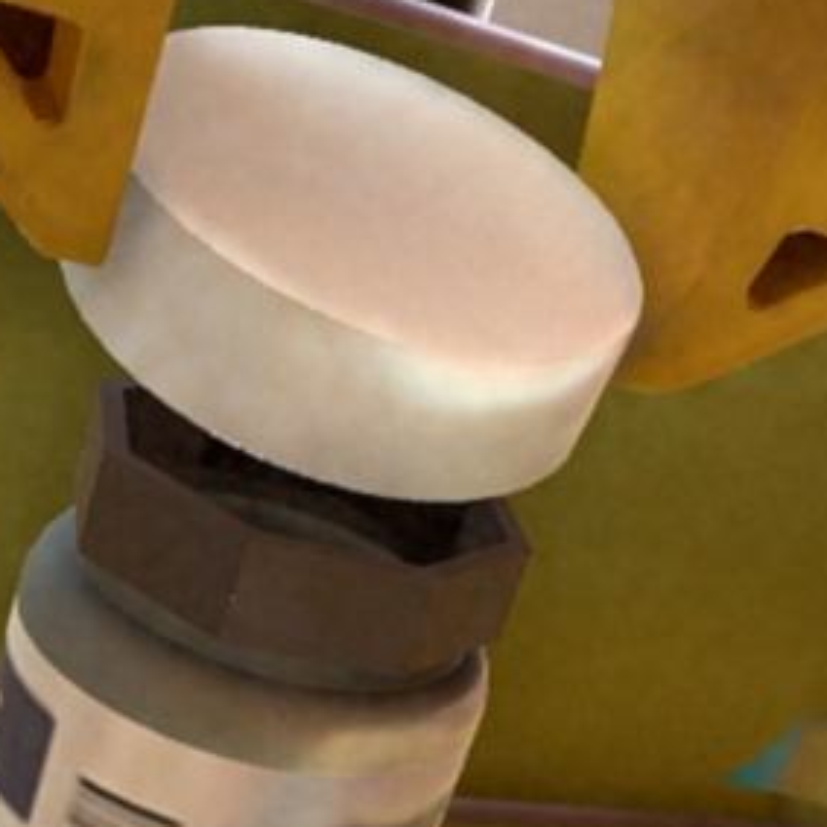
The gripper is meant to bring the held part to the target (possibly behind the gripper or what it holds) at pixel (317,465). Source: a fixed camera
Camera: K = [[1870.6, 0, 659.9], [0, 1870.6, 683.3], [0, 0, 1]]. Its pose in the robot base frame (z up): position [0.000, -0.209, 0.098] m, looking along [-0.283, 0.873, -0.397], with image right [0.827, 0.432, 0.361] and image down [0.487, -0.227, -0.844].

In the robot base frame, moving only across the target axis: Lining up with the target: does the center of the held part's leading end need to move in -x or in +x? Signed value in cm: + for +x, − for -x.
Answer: +0.4
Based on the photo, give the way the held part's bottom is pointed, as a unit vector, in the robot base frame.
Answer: [-0.18, 0.17, -0.97]
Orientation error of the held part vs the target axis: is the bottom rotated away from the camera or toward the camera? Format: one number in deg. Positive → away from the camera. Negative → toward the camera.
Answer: +13.7
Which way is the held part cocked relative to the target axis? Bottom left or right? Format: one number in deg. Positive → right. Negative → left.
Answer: -3.8
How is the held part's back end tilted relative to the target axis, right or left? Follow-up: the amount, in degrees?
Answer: 3.8° right
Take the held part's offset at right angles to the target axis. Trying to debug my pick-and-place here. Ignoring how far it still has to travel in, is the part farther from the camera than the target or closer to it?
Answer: Farther
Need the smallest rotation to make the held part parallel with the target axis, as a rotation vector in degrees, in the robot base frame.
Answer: [-10, -10, 0]
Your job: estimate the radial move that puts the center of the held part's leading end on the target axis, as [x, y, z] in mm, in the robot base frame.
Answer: [4.3, -3.8, 0.0]
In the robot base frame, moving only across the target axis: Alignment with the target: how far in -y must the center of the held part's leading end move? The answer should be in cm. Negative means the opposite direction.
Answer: +0.4
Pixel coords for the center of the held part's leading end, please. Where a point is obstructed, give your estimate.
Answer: [332, 327]
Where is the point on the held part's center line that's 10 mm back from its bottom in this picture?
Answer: [387, 190]
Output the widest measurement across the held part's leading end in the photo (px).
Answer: 555
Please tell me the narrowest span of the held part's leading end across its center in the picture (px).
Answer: 276
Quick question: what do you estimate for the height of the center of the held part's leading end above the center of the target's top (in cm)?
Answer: 0.7
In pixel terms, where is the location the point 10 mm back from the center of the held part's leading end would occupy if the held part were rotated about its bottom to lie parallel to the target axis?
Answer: [380, 172]
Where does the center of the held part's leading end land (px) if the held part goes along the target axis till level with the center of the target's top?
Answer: [300, 427]
